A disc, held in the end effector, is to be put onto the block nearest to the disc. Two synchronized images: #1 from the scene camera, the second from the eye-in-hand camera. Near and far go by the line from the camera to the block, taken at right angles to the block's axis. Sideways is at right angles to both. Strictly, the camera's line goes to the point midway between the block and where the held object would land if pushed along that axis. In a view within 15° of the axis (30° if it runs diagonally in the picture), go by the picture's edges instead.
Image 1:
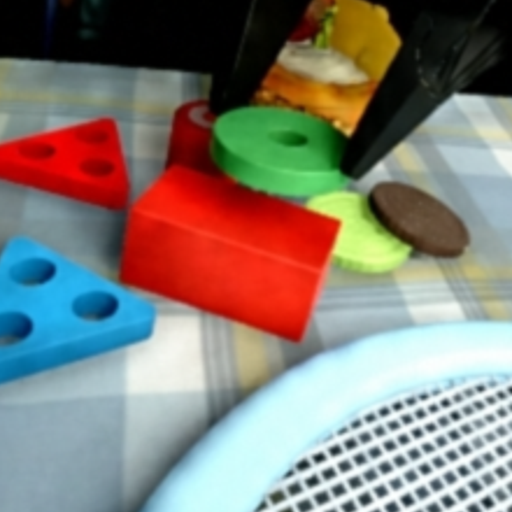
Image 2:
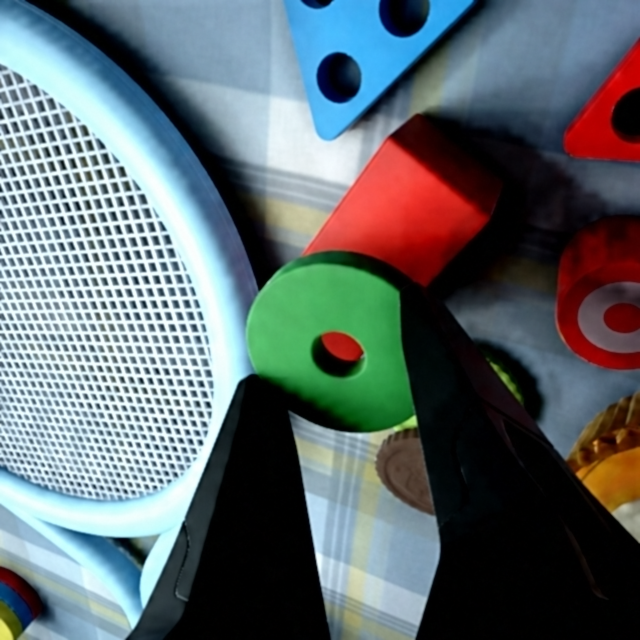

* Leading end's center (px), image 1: (282, 159)
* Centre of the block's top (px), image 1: (242, 212)
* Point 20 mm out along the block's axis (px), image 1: (254, 157)
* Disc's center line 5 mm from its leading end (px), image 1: (285, 145)
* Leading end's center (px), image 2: (347, 337)
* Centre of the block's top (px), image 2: (365, 267)
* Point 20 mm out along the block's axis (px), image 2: (338, 303)
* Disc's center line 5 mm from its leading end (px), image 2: (341, 348)
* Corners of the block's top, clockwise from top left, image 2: (388, 132), (493, 218), (347, 373), (263, 306)
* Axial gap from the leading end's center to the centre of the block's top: 18.3 mm
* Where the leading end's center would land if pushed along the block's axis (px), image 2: (370, 302)
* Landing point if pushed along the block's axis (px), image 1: (270, 209)

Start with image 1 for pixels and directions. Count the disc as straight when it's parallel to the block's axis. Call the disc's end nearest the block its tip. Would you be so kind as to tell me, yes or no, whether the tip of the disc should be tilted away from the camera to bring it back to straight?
Yes

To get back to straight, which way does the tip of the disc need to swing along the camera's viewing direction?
Away from the camera

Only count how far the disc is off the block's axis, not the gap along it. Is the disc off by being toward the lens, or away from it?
Away from the lens, 5.1 mm.

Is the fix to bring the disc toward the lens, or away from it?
Toward the lens, 5.1 mm.

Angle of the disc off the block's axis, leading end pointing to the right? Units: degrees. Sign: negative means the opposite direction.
+1

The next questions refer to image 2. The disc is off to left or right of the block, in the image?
Right

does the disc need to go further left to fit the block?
yes
